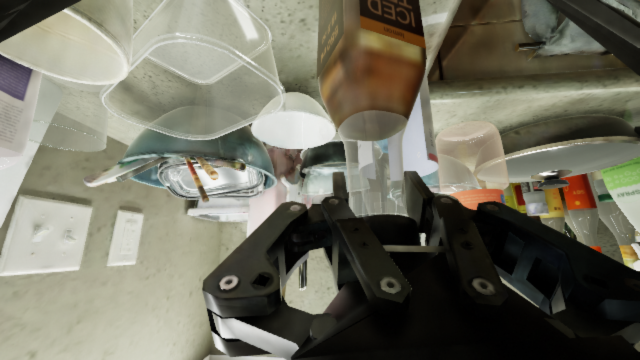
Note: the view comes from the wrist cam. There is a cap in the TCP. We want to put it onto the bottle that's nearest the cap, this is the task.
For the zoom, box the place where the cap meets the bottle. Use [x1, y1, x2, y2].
[310, 170, 440, 300]
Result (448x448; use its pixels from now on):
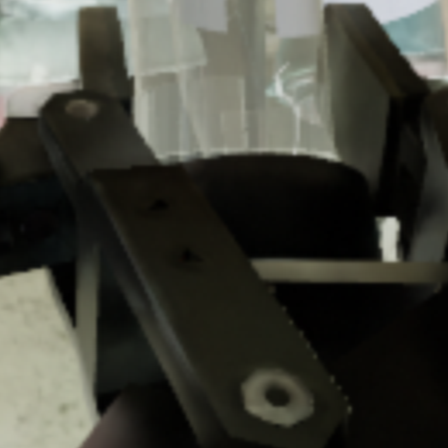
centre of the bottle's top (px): [234, 161]
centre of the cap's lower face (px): [239, 196]
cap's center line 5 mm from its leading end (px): [242, 226]
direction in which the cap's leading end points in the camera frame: [0.00, -0.88, 0.47]
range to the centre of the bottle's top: 16.9 cm
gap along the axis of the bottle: 7.3 mm
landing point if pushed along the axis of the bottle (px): [236, 152]
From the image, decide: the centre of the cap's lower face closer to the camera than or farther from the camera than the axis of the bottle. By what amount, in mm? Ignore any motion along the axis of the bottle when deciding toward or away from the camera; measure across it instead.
Can't tell exactly from this view: probably between 30.0 mm closer and 8.0 mm closer. I'd look again from closer, or from another side.
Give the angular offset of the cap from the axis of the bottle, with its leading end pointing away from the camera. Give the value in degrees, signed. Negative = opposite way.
13
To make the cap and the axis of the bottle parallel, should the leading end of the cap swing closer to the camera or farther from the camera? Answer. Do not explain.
closer
